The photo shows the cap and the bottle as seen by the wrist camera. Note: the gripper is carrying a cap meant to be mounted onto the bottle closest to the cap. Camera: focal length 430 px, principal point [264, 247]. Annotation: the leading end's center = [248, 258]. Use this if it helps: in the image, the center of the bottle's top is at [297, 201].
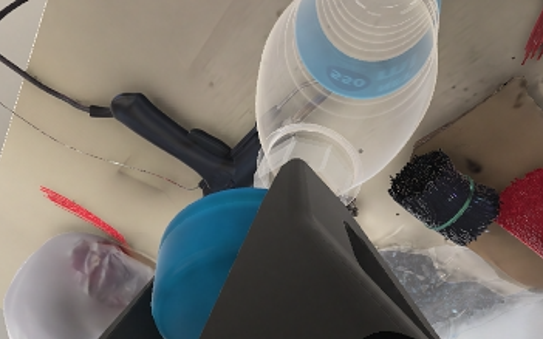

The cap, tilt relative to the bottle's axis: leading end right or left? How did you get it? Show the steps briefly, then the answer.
Leading end at [248, 258]
10 mm back along its center line: [250, 299]
If it were straight, that would be at [229, 300]
The difference has a component of 19.0 px right
At about 5.86 px/mm, that's 19.0 / 5.86 = 3.2 mm
Its rear end leans asin(3.2 / 10) = 19° that way, so its leading end points left
So: Left
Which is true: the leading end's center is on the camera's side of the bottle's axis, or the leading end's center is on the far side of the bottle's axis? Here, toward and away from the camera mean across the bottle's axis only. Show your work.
Leading end at [248, 258], bottle at [297, 201]
Gap along the axis ≈ 37.5 mm
Pushed straight on, it lands at [298, 146]
Its miss has a component of 50.8 px towards the camera
Scale that way ≈ 3.04 px/mm
Offset = 50.8 / 3.04 = 16.7 mm
So: Camera's side
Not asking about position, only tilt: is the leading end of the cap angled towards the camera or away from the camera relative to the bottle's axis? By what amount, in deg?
Away, 10 degrees
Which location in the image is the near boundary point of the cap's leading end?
[269, 187]
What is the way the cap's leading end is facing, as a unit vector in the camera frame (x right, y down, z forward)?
[-0.06, -0.68, 0.73]
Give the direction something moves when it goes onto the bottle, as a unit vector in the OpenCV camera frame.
[0.30, -0.71, 0.64]
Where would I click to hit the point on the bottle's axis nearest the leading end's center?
[254, 311]
